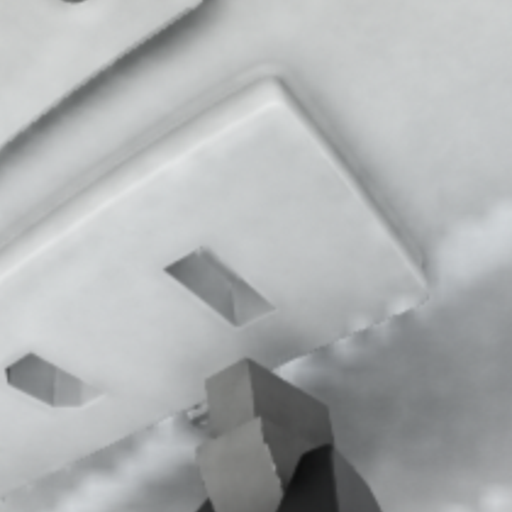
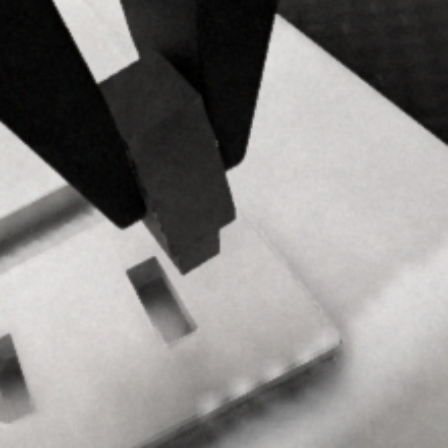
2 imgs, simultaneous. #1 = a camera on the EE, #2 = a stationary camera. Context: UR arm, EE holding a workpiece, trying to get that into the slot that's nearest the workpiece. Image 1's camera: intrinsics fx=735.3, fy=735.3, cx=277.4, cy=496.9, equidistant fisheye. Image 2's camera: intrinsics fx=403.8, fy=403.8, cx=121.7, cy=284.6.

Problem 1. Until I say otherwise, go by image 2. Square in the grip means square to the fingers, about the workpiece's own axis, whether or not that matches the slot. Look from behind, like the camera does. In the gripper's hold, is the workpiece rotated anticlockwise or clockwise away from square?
It's rotated anticlockwise by 2.3 degrees.
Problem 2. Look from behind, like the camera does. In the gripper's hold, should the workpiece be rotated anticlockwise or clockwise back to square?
It should be rotated clockwise by 2.3 degrees.
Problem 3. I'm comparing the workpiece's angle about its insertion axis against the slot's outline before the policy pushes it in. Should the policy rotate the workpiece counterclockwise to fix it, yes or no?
No.
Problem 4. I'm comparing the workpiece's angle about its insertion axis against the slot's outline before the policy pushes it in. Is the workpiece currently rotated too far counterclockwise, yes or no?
Yes.
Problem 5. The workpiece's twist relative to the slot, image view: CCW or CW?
CCW
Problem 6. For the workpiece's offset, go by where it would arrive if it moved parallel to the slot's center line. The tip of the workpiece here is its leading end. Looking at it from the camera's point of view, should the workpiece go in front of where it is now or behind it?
front
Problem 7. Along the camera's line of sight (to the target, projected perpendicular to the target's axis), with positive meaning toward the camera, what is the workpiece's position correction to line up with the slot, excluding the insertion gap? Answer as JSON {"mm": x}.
{"mm": 2}
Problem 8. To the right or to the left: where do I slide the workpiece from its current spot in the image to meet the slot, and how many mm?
To the left, 5 mm
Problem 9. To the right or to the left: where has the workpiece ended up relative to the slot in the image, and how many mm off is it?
To the right, 5 mm
